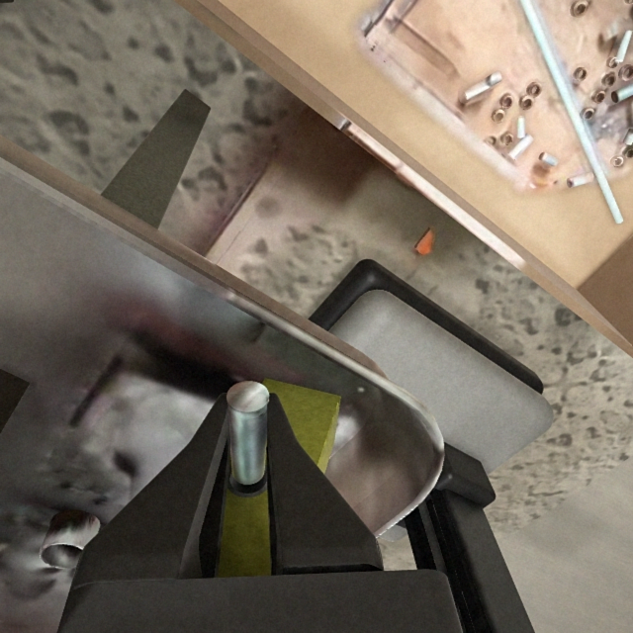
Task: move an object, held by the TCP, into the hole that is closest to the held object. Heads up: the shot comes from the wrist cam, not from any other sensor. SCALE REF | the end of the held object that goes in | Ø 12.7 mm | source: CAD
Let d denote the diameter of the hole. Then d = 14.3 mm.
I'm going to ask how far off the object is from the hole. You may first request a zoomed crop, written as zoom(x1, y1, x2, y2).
zoom(160, 350, 340, 530)
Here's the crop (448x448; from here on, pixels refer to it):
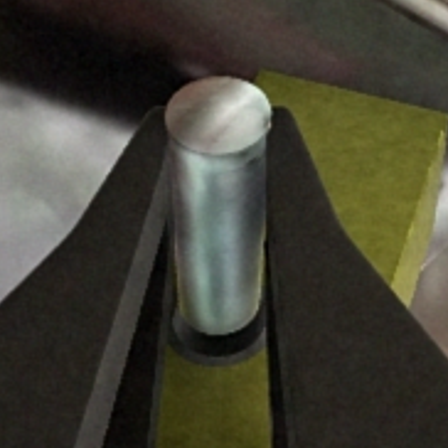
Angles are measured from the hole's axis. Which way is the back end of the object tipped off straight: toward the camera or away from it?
The back end is tipped toward the camera.
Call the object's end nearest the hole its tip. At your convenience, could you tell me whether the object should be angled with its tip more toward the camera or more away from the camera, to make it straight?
Toward
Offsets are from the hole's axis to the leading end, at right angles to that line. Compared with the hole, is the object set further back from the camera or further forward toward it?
Further forward
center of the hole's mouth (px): (219, 317)
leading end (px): (219, 301)
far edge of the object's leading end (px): (219, 268)
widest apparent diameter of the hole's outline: 93 px
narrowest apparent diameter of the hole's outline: 75 px
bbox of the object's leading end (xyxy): [179, 268, 259, 336]
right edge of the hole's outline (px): (266, 315)
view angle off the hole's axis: 38°
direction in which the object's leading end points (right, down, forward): [-0.08, 0.79, 0.60]
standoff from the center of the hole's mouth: 7.8 mm
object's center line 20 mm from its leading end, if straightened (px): (219, 208)
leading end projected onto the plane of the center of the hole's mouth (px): (219, 335)
